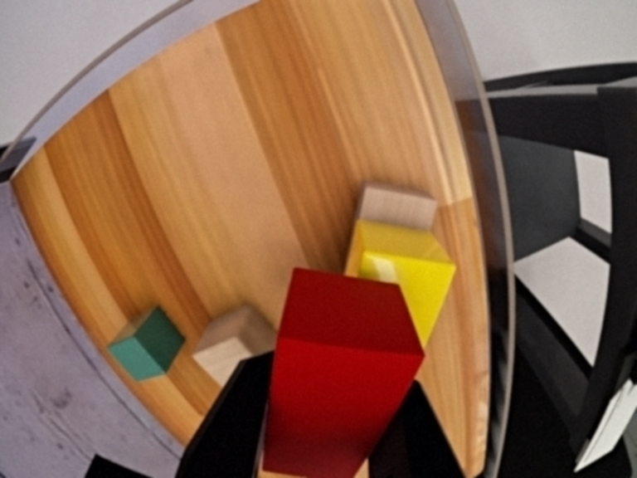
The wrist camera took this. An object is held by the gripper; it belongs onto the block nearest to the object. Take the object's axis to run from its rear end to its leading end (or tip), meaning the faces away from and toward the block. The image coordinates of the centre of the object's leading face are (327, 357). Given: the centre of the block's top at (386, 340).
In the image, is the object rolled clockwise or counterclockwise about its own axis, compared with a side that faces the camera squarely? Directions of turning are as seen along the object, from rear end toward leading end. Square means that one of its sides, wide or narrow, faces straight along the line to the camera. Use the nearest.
Clockwise
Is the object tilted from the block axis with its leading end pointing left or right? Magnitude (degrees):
1° left
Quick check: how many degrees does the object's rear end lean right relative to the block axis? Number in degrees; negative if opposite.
1
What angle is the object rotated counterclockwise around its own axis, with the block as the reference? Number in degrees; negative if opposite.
-1
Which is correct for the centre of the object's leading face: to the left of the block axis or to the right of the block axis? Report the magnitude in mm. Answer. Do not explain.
19.5 mm left
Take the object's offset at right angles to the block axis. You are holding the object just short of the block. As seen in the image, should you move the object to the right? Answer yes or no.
Yes
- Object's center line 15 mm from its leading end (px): (326, 393)
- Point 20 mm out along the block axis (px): (394, 384)
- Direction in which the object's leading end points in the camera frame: [0.03, -0.38, 0.93]
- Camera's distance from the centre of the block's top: 10.7 cm
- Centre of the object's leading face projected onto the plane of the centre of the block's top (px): (327, 341)
